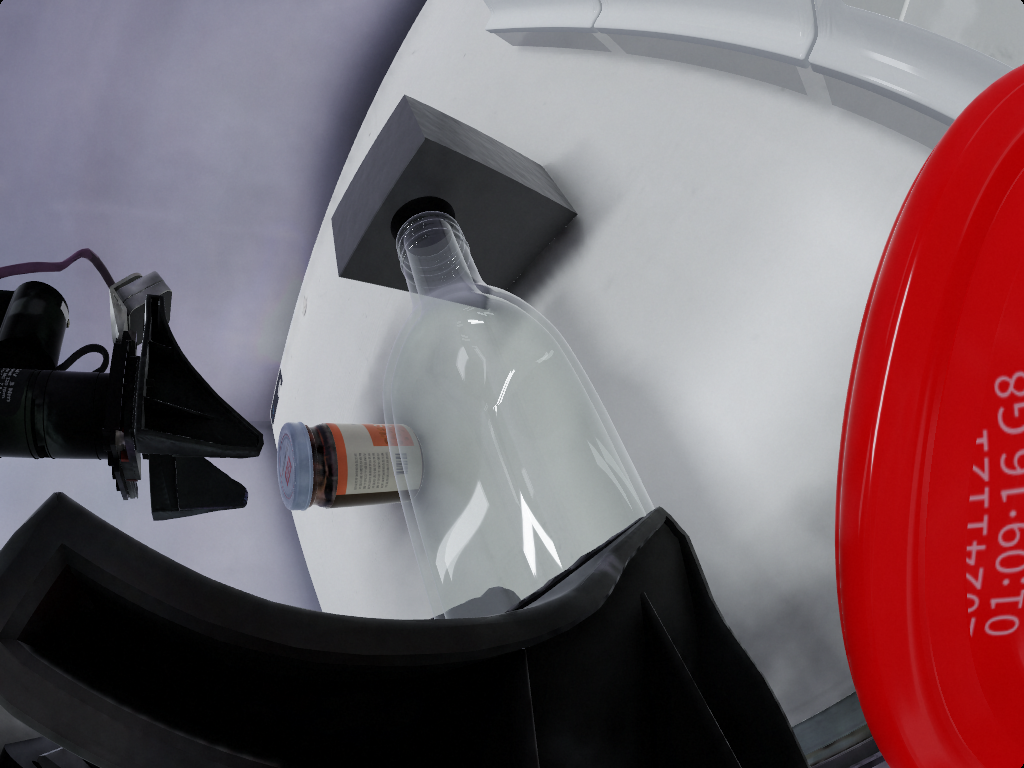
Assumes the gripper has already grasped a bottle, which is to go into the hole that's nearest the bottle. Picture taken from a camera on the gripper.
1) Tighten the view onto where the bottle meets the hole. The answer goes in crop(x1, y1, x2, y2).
crop(280, 80, 660, 460)
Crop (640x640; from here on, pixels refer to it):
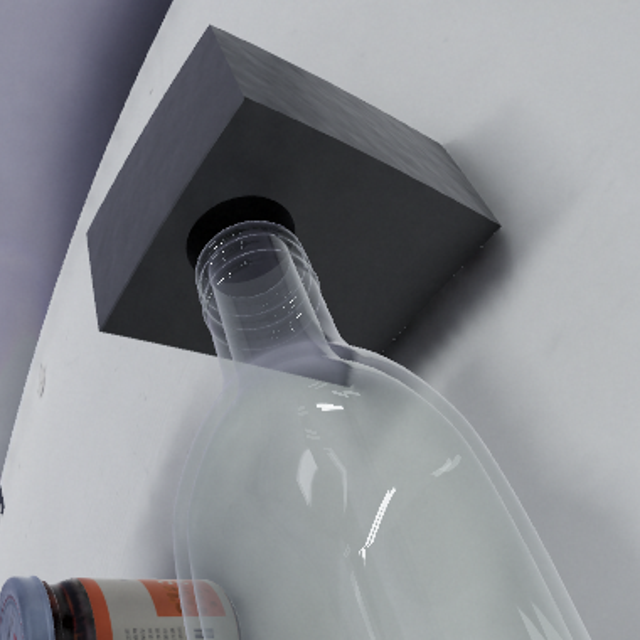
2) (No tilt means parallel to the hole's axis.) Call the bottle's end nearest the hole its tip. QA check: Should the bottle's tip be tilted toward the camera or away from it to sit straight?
The tip should be tilted 5° toward the camera.
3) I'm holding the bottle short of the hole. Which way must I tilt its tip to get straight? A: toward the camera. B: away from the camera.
A
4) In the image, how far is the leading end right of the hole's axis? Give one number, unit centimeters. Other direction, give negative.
-0.01
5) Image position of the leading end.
(248, 263)
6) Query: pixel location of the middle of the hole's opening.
(241, 241)
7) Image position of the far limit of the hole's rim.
(254, 278)
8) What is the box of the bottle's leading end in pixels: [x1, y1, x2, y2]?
[195, 218, 301, 306]
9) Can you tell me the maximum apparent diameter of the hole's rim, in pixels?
112
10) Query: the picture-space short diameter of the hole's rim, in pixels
83
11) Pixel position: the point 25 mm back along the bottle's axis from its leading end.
(269, 322)
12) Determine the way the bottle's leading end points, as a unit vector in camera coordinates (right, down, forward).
[-0.33, -0.80, 0.51]
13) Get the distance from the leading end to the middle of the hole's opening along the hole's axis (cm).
1.03
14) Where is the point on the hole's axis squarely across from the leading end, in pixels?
(249, 264)
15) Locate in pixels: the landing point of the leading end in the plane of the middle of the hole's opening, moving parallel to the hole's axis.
(240, 241)
